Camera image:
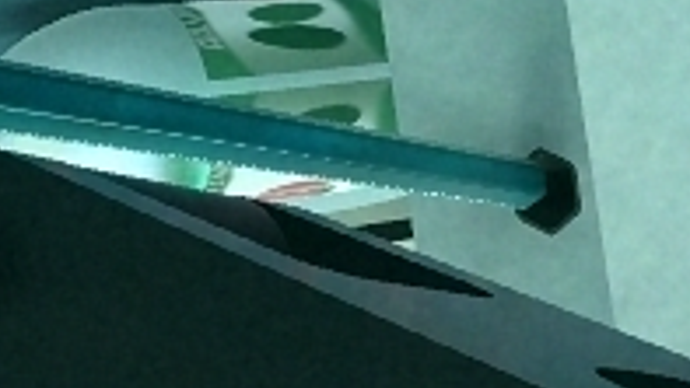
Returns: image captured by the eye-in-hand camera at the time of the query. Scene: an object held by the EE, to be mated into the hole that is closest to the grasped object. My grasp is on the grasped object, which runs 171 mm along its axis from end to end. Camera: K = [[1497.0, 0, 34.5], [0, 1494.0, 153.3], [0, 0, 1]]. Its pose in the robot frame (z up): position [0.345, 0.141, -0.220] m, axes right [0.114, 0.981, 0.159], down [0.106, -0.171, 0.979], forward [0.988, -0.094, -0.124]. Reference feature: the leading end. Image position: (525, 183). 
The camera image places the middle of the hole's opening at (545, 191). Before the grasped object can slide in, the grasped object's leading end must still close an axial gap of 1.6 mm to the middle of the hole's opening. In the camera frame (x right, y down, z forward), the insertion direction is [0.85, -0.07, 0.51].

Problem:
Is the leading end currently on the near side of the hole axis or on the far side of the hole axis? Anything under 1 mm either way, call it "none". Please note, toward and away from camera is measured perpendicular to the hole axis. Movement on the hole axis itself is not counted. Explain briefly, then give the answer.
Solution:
Leading end at (525, 183), hole at (545, 191)
Gap along the axis ≈ 1.6 mm
Pushed straight in, it lands at (532, 182)
Its miss has a component of 10.9 px to the far side
Scale that way ≈ 5.6 px/mm
Offset = 10.9 / 5.6 = 1.9 mm
=> Far side
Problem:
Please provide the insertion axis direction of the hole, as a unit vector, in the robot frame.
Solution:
[0.60, 0.80, 0.00]
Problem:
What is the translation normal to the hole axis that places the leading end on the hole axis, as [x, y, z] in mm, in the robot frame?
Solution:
[-1.5, 1.1, 1.7]
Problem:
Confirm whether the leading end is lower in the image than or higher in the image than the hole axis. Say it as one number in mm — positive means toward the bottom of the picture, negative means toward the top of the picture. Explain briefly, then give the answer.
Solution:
Leading end at (525, 183), hole at (545, 191)
Gap along the axis ≈ 1.6 mm
Pushed straight in, it lands at (532, 182)
Its miss has a component of 10.7 px toward the top of the picture
Scale that way ≈ 7.01 px/mm
Offset = 10.7 / 7.01 = 1.5 mm
=> -1.5
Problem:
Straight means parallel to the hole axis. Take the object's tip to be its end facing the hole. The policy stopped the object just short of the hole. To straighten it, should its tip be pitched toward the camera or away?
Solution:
Its tip should be pitched toward the camera.
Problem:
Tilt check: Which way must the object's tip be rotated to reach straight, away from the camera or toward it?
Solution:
The tip must be rotated 12° toward the camera.
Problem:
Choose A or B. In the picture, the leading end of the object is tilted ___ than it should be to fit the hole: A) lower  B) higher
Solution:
A
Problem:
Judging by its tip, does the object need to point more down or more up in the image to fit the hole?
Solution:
up
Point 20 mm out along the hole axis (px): (444, 204)
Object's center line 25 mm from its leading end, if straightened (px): (397, 198)
